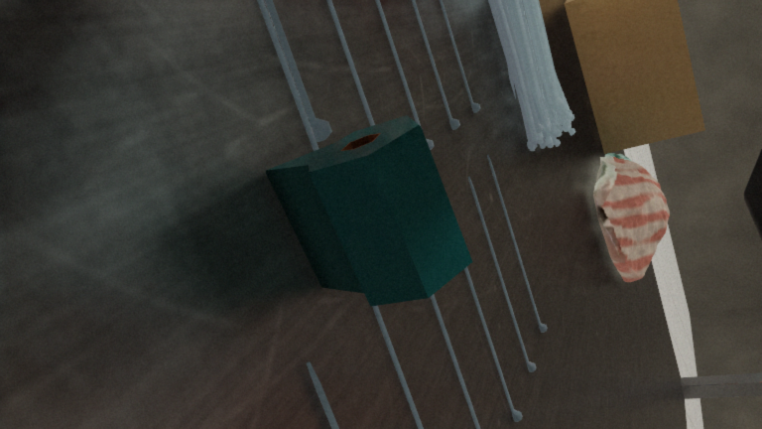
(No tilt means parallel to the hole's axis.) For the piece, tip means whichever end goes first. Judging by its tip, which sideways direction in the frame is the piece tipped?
Left

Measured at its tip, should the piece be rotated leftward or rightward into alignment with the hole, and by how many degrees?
Rightward, 4°

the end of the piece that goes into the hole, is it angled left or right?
left

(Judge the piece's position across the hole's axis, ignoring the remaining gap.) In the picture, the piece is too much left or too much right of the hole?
Too much left

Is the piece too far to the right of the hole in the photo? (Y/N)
N

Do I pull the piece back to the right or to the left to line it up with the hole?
right

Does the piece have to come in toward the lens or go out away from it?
in

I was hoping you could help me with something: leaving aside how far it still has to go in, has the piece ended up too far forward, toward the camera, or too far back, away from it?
back

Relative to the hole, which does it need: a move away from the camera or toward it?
toward
